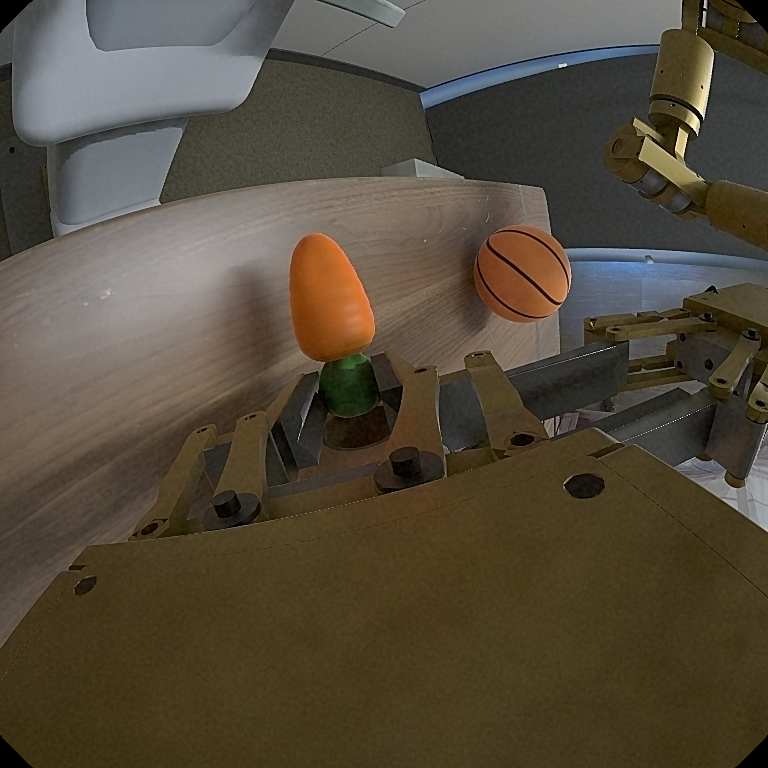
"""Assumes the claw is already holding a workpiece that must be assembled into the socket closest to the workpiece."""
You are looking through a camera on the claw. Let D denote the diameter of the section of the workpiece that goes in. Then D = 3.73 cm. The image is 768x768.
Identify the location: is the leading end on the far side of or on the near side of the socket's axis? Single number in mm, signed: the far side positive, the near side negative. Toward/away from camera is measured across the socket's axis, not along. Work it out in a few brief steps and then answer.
Leading end at [358, 414], socket at [361, 425]
Gap along the axis ≈ 2.8 mm
Pushed straight in, it lands at [359, 418]
Its miss has a component of 7.0 px to the far side
Scale that way ≈ 0.94 px/mm
Offset = 7.0 / 0.94 = 7.4 mm
Final answer: 7.4
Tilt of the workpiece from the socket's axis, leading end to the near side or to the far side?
near side
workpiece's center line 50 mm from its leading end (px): [332, 319]
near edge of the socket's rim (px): [367, 445]
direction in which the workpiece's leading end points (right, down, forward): [0.24, 0.95, 0.18]
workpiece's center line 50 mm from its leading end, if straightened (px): [332, 321]
